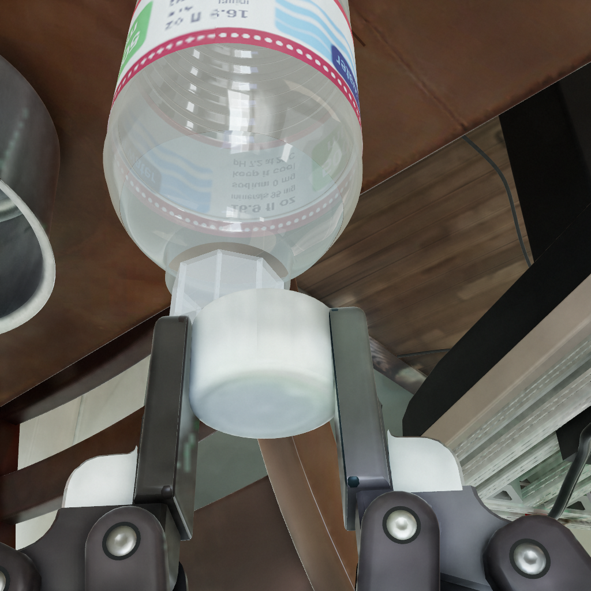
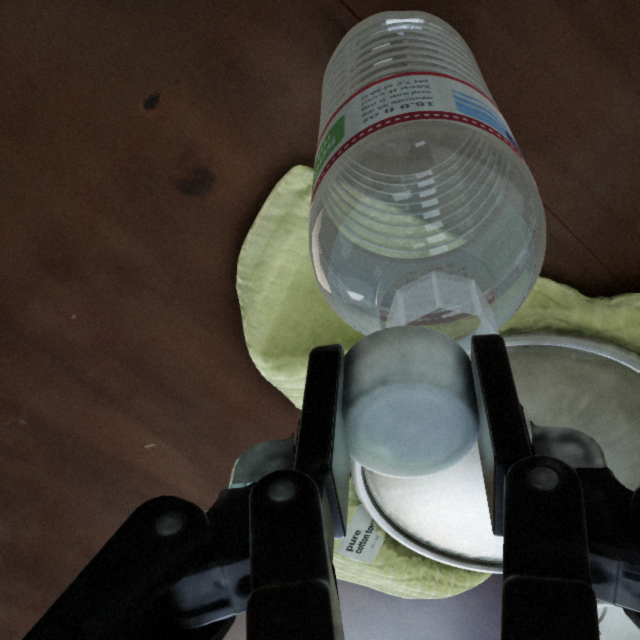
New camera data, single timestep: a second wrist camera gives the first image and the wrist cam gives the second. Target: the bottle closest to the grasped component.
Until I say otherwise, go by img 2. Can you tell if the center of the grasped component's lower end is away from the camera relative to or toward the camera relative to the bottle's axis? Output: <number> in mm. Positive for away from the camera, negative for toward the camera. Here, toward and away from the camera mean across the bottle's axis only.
+5
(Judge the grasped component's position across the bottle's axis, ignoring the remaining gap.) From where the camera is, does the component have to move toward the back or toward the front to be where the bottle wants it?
front
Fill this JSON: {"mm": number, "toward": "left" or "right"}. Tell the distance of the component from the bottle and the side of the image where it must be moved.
{"mm": 9, "toward": "right"}
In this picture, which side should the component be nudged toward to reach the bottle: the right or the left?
It should be nudged toward the right.
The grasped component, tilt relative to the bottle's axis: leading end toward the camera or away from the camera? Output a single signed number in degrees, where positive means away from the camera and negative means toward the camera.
-1
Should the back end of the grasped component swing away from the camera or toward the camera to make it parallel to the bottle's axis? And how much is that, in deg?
Toward, 1°
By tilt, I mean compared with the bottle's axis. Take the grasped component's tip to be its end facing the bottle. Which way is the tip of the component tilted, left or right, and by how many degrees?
Right, 2 degrees
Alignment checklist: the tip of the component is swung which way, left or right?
right
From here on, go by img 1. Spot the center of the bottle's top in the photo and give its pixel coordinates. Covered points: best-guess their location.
(224, 333)
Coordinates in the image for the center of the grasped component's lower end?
(265, 332)
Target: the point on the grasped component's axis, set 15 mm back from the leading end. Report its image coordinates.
(266, 398)
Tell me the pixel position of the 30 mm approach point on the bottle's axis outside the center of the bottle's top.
(215, 469)
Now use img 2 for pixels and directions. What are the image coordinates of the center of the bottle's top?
(444, 348)
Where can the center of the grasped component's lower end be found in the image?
(405, 379)
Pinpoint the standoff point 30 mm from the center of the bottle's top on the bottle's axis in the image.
(461, 444)
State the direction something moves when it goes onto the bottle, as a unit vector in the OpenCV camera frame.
[0.03, -0.57, 0.82]
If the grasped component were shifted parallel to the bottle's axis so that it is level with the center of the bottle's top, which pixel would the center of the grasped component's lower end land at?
(404, 369)
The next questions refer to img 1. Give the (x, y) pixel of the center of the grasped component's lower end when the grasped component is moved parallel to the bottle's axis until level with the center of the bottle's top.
(266, 319)
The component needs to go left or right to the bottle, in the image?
Left
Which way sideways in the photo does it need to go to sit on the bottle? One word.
left
